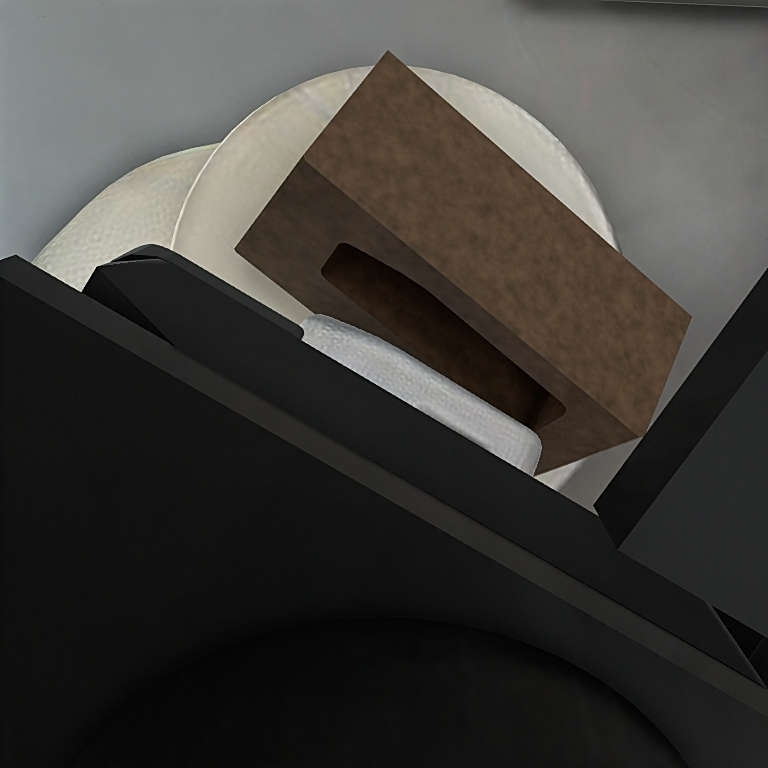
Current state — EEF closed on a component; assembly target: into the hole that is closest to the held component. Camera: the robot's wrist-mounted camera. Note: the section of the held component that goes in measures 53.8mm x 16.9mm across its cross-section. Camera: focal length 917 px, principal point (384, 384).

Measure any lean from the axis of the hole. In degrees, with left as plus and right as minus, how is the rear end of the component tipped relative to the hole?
-5°

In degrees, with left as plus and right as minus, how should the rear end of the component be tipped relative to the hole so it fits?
+5°

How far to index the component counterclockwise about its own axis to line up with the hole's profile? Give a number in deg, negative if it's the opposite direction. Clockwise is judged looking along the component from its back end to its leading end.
-7

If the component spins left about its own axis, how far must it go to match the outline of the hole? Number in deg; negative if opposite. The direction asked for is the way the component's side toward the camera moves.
-7

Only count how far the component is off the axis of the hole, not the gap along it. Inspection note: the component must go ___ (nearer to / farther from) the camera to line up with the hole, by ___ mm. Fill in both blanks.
Nearer to, 10.0 mm
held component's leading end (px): (422, 384)
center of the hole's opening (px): (444, 341)
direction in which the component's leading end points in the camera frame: [0.37, -0.77, 0.51]
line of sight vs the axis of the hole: 56°
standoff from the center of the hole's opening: 4.8 mm
